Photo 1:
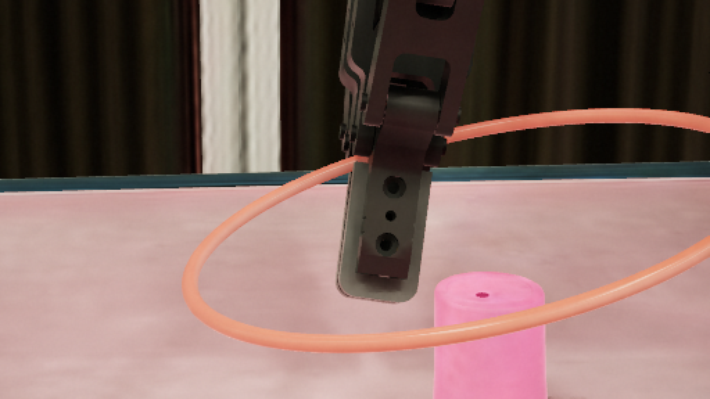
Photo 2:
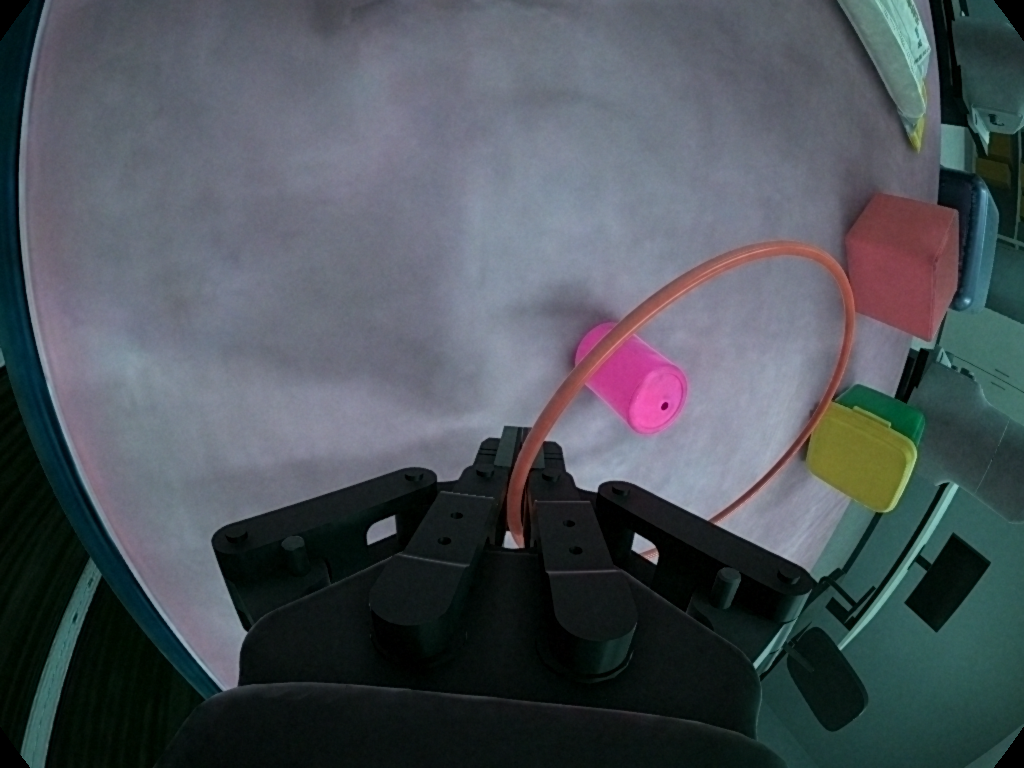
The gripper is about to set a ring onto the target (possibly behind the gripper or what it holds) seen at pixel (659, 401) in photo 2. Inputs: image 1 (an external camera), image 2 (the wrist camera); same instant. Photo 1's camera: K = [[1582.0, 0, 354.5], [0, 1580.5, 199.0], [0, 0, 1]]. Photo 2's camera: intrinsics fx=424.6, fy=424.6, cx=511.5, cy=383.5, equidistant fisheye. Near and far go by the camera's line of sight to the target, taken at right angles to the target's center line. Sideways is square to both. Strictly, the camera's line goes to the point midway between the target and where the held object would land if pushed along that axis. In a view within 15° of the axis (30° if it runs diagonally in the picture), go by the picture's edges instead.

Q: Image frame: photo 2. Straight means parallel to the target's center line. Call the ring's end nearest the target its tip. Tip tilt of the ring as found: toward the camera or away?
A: As found, the tip is tilted 7° toward the camera.
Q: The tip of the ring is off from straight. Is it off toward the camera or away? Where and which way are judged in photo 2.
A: toward
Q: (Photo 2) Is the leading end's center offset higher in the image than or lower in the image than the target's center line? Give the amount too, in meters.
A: 0.001 m lower
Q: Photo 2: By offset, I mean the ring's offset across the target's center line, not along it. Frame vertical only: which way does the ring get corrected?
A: Toward the top
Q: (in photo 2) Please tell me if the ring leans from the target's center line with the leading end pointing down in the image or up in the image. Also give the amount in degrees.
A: 11 degrees up
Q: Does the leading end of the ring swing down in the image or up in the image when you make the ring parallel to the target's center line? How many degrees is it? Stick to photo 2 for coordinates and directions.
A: 11 degrees down
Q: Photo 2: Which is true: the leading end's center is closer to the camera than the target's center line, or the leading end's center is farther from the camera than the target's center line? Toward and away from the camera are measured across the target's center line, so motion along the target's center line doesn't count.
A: farther
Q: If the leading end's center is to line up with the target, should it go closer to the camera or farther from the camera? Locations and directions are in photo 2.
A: closer
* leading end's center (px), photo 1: [472, 221]
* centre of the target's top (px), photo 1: [489, 289]
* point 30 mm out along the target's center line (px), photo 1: [493, 175]
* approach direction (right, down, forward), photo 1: [-0.01, 0.96, 0.29]
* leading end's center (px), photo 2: [709, 442]
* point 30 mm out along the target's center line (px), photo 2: [715, 443]
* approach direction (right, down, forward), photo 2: [-0.33, -0.40, 0.86]
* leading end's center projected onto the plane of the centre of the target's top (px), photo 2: [673, 414]
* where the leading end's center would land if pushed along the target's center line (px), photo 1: [470, 301]
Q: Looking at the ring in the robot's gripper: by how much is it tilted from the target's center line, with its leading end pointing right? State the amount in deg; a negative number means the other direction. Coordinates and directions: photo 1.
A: +13
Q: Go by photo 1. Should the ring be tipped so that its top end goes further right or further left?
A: right
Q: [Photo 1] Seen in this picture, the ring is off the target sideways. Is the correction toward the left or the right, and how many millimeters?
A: Toward the right, 5 mm
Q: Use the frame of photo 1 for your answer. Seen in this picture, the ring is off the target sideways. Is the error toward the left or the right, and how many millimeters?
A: Toward the left, 5 mm
